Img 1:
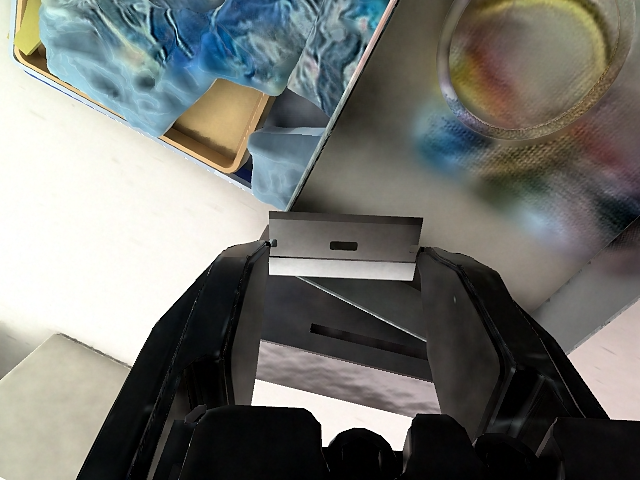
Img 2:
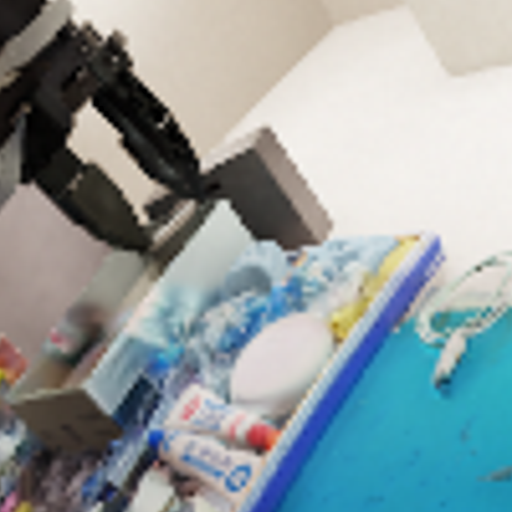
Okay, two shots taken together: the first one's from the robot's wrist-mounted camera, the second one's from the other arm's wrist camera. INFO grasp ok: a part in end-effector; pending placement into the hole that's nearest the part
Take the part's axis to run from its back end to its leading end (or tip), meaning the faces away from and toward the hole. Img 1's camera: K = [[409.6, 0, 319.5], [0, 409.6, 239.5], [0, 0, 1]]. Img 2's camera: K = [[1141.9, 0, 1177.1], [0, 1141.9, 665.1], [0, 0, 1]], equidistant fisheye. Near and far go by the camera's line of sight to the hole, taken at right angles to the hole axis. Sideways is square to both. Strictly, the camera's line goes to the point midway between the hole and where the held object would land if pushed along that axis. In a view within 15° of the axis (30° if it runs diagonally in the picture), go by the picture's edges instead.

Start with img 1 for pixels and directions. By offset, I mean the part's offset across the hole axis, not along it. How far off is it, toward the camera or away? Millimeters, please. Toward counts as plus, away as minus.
+8.7 mm

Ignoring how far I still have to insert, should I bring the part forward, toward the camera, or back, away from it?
I should bring it back.

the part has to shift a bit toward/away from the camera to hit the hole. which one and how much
away, 8.7 mm

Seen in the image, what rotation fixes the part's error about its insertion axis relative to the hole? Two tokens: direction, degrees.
clockwise 8

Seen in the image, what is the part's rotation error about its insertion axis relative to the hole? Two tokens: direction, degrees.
anticlockwise 8

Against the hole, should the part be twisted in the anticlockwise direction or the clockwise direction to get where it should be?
clockwise

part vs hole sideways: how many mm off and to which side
14.8 mm, left

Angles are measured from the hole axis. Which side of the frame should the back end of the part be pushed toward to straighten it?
Right

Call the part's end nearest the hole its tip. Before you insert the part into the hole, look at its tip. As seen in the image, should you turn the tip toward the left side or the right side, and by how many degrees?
The left side, 7 degrees
